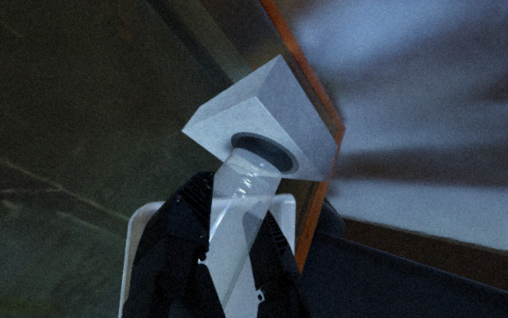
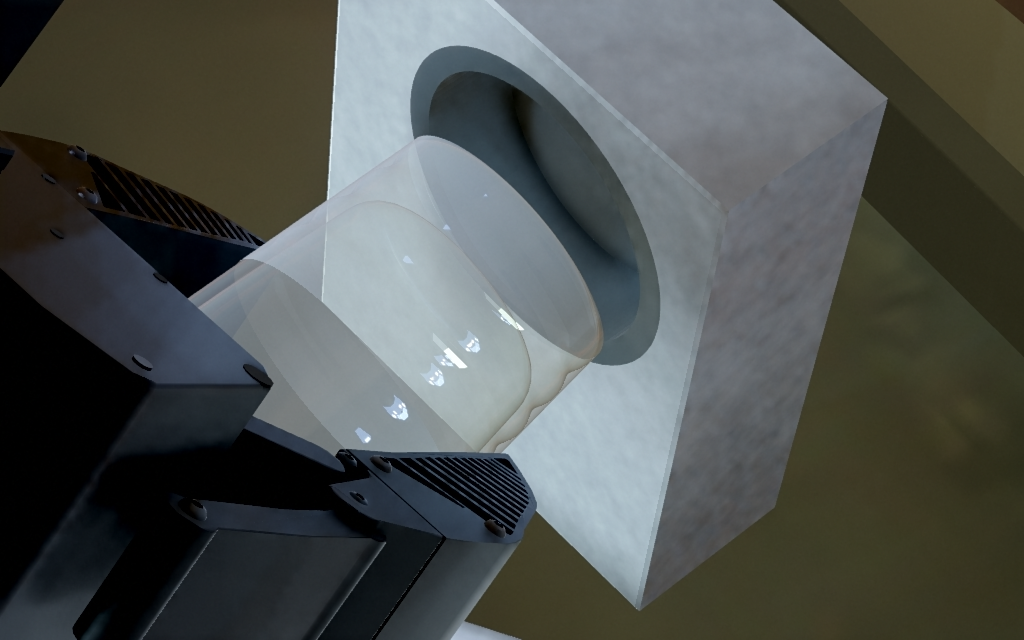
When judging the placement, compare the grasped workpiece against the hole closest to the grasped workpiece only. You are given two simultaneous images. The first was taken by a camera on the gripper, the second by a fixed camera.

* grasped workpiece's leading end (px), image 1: [258, 162]
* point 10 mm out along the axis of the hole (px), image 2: [489, 237]
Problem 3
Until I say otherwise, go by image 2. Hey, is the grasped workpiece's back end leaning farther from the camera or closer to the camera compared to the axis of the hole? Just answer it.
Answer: farther
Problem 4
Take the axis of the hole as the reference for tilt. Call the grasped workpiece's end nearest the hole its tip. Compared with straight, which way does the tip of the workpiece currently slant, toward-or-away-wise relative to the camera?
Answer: Toward the camera
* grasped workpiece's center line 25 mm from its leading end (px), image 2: [403, 334]
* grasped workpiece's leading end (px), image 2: [508, 244]
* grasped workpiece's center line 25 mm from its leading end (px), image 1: [243, 187]
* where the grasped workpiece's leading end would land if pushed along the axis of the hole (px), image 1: [260, 156]
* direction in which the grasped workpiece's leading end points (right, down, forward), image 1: [0.50, -0.84, 0.22]
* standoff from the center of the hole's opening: 6 mm
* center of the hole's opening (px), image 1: [263, 155]
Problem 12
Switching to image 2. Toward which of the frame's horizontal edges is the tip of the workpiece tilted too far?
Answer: Toward the top edge
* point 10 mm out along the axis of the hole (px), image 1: [258, 165]
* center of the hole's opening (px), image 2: [531, 208]
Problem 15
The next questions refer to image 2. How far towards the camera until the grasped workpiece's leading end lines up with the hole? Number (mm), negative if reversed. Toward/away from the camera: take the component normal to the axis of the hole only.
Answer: 3
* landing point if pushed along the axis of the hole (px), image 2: [534, 227]
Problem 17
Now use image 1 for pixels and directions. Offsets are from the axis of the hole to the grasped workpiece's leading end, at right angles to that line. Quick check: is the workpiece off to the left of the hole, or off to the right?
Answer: It's off to the left.
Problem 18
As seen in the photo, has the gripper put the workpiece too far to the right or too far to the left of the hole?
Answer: It has put it too far to the left.
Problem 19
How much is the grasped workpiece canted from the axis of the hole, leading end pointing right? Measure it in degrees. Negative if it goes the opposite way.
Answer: 4.4
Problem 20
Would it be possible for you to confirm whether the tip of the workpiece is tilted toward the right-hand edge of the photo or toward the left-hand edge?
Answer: It is tilted toward the right-hand edge.
